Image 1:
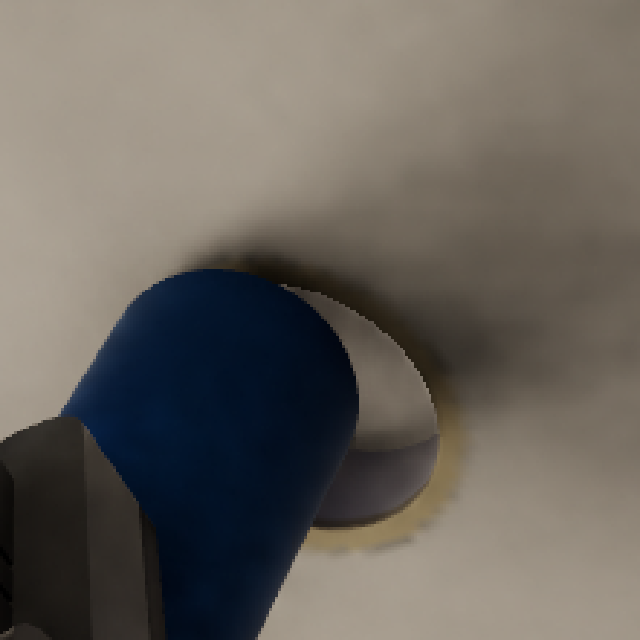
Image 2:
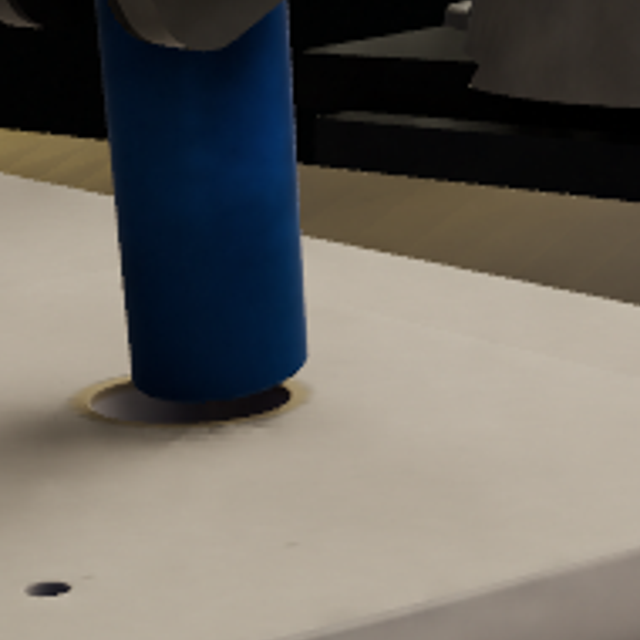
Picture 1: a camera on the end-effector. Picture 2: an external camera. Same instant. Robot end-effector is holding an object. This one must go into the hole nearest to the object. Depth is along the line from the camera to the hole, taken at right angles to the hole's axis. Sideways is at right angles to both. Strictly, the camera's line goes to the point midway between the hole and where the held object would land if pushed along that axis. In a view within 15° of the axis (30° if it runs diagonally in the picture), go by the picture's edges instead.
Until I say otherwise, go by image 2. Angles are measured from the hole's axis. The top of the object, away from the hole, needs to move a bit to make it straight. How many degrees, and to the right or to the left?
4° to the right
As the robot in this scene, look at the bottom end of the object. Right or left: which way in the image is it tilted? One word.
right
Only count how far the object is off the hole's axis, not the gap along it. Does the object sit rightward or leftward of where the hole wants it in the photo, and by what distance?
Rightward, 3 mm
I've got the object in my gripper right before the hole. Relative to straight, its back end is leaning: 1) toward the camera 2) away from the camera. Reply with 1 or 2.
1
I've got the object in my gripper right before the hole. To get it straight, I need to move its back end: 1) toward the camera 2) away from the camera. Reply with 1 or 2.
2
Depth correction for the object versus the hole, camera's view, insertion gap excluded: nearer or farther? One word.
farther
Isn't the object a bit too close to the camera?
Yes
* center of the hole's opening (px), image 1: (293,409)
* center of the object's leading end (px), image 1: (234,381)
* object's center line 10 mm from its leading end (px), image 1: (186,470)
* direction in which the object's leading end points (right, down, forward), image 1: [0.35, -0.42, 0.84]
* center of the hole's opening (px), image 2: (189,396)
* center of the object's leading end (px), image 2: (220,374)
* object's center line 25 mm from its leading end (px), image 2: (196,89)
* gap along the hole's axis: 3 mm
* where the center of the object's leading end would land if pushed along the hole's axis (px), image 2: (220,405)
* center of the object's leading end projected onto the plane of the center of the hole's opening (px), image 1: (249,355)
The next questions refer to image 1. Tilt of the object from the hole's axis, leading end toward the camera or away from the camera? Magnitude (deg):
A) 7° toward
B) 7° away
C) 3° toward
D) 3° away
B
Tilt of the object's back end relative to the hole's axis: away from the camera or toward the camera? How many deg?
toward, 7°
